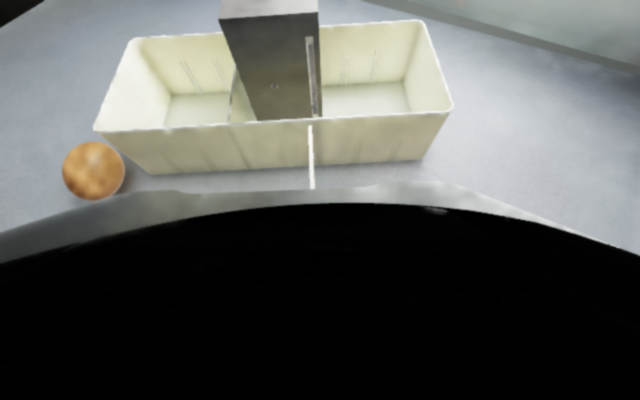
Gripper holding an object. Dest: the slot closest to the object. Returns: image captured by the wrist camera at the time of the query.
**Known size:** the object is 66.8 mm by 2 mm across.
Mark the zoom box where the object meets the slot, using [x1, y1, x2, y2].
[150, 0, 400, 250]
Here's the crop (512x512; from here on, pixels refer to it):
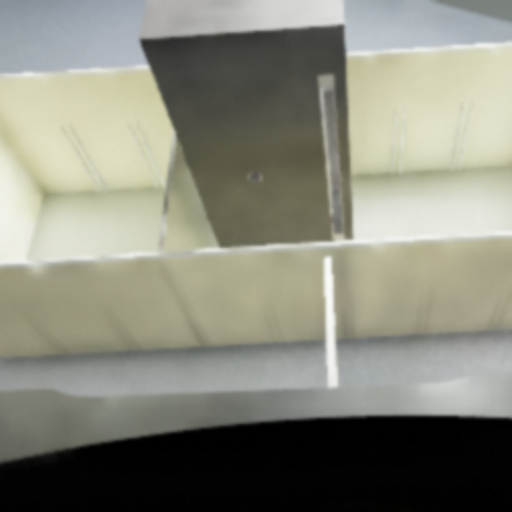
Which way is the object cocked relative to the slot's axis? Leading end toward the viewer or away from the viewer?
toward
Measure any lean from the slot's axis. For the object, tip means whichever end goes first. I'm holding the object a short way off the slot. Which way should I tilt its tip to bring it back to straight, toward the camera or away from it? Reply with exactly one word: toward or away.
away
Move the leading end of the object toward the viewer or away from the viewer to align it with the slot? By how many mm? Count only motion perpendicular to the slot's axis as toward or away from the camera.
0 mm
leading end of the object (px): x=331, y=314
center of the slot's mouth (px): x=333, y=171
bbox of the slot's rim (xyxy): [319, 86, 343, 234]
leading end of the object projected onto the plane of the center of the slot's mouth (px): x=325, y=173
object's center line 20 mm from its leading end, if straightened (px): x=333, y=364
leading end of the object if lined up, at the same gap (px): x=340, y=313
